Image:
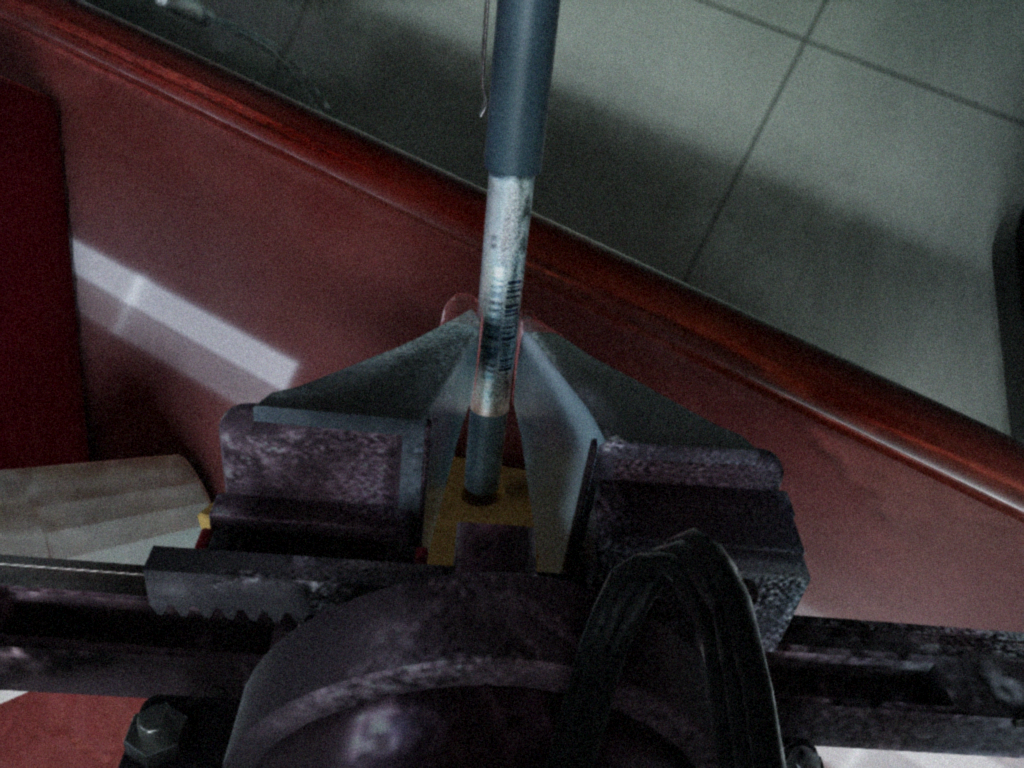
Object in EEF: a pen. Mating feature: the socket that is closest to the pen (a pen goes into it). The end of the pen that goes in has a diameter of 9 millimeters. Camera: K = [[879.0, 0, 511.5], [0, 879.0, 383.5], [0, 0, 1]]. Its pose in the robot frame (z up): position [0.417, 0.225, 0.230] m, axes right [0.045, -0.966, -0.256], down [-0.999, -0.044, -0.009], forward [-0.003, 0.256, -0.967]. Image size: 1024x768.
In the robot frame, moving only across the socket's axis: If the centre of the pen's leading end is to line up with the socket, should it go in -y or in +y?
+y

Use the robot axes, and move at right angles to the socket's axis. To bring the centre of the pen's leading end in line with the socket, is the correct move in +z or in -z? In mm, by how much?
-z, 3.3 mm

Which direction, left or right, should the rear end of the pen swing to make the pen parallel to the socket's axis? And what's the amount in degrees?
left, 10.6°

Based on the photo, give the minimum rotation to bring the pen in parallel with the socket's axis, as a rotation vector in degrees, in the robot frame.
[-5, -4, 9]

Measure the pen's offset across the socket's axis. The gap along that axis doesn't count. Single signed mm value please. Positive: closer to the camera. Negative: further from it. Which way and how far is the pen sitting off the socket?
4.0

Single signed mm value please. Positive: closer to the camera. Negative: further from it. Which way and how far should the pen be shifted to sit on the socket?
-4.0

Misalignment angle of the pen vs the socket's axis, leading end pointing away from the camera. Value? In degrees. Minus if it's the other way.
-0.4

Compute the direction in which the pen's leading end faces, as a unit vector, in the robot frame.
[-0.89, 0.17, -0.42]

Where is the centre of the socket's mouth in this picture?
[483, 493]

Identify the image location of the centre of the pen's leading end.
[481, 487]

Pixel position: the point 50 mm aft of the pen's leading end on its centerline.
[500, 296]

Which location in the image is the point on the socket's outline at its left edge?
[461, 495]

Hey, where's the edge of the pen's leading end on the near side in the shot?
[482, 497]

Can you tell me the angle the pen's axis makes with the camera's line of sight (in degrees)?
56.3°

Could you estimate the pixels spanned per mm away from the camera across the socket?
2.3

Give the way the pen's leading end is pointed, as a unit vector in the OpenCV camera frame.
[-0.10, 0.89, 0.45]

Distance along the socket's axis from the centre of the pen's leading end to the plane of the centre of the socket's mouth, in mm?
4.5 mm
